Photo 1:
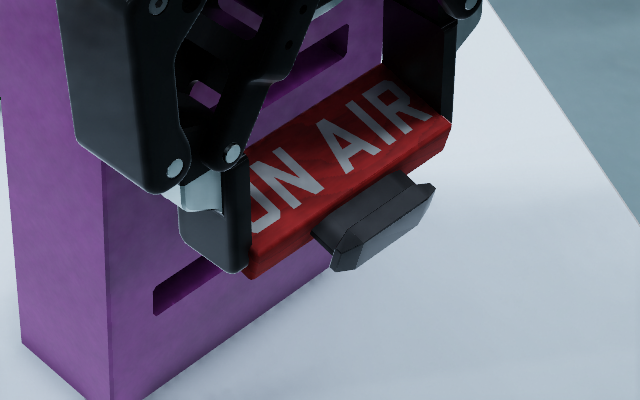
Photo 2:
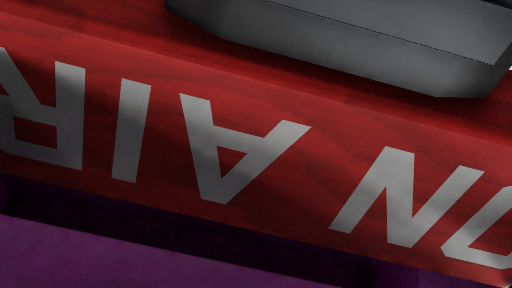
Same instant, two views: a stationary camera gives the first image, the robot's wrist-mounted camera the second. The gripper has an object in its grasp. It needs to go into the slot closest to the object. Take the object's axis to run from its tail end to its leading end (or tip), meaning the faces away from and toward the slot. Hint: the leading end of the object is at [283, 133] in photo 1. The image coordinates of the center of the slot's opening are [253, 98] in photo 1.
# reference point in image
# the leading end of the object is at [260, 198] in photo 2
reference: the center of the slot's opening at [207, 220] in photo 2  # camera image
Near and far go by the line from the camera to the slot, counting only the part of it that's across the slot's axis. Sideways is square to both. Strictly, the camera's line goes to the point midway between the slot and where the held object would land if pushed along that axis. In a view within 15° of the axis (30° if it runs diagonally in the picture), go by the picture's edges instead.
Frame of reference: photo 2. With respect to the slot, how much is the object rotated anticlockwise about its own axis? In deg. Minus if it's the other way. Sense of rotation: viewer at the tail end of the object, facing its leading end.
0
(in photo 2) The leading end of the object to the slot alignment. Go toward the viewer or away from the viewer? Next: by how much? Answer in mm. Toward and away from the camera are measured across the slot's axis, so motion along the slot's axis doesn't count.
0 mm
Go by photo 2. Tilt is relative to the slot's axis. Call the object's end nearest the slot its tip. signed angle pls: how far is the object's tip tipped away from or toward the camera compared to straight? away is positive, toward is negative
-10°
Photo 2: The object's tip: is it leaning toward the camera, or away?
toward
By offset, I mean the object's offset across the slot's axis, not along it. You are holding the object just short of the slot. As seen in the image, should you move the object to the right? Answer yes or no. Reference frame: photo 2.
No
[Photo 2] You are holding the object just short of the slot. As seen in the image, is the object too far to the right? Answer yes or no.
Yes
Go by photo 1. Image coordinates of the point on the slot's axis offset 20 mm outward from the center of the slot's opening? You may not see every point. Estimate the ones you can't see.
[304, 135]
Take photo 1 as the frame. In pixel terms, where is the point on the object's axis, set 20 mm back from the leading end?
[335, 181]
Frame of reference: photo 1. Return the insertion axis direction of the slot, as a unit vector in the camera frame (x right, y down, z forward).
[-0.71, -0.52, 0.47]
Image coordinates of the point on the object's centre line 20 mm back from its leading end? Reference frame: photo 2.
[306, 101]
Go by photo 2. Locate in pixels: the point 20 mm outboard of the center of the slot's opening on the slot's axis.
[230, 168]
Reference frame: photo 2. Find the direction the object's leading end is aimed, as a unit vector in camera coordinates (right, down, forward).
[-0.25, 0.61, 0.75]
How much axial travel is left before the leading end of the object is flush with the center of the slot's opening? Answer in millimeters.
17 mm
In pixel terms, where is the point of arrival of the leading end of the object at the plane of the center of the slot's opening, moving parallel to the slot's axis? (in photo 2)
[236, 237]
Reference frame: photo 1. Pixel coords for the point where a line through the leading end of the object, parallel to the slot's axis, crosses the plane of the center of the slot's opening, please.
[239, 101]
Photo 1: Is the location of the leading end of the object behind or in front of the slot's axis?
in front
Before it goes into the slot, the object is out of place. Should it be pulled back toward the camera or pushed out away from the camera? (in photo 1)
Pushed out
